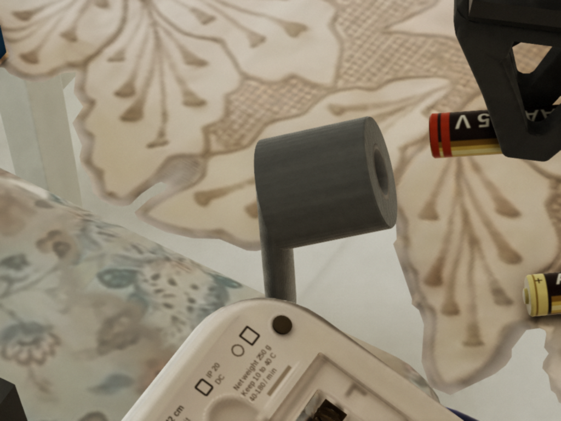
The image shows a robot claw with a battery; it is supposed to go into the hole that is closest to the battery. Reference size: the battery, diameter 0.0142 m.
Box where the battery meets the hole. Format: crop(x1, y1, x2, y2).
crop(260, 30, 490, 260)
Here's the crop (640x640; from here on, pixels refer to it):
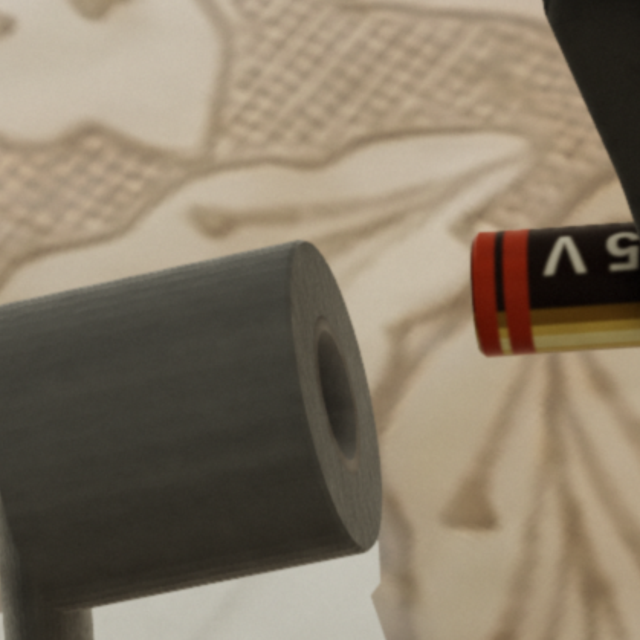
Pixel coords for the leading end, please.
[475, 295]
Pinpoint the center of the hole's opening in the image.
[337, 395]
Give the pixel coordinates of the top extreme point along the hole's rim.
[323, 330]
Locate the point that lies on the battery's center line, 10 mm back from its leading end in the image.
[563, 289]
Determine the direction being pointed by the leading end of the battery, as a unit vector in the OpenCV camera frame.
[-0.98, 0.06, 0.18]
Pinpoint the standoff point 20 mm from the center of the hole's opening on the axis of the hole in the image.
[505, 360]
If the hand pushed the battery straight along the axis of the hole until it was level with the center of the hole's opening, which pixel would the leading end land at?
[311, 330]
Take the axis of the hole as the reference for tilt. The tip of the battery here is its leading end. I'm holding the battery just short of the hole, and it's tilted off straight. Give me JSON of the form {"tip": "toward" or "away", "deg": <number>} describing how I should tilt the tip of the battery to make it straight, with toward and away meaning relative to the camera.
{"tip": "away", "deg": 5}
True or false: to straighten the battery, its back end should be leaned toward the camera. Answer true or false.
true
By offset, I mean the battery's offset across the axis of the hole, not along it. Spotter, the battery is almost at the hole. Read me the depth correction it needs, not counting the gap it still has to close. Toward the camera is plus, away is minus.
-6.5 mm
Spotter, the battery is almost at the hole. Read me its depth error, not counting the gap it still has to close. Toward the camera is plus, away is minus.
+6.5 mm
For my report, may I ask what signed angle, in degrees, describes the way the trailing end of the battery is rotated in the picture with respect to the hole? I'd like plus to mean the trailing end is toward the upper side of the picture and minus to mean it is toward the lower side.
-8°
